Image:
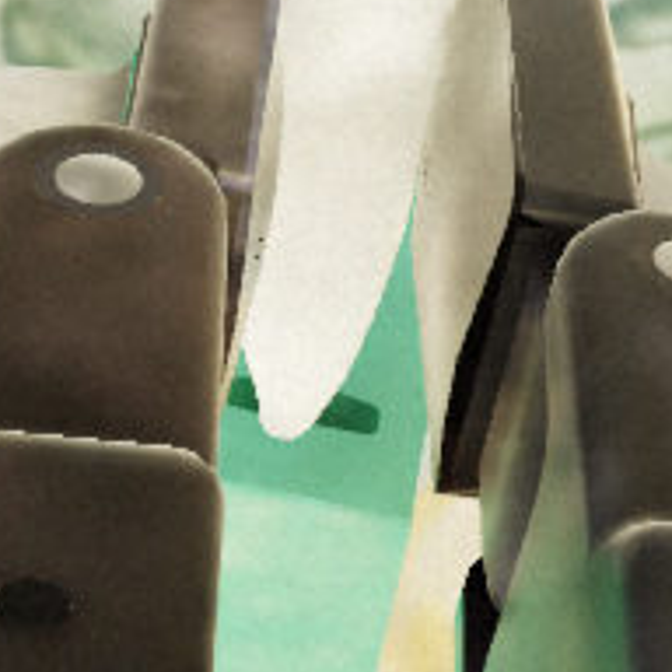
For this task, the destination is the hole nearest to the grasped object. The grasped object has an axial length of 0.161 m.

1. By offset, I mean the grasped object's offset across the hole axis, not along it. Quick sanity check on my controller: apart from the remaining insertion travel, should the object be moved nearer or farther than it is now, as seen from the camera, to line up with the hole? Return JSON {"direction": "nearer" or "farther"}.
{"direction": "farther"}
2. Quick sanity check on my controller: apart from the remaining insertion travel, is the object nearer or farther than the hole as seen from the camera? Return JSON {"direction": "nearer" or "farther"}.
{"direction": "nearer"}
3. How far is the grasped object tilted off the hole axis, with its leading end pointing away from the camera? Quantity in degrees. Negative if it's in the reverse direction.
8
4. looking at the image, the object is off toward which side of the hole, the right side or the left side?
the left side
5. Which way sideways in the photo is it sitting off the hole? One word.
left
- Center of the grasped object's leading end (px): (284, 426)
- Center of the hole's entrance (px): (301, 401)
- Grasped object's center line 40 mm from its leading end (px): (358, 33)
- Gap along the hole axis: 7 mm
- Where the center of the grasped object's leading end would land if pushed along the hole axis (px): (272, 492)
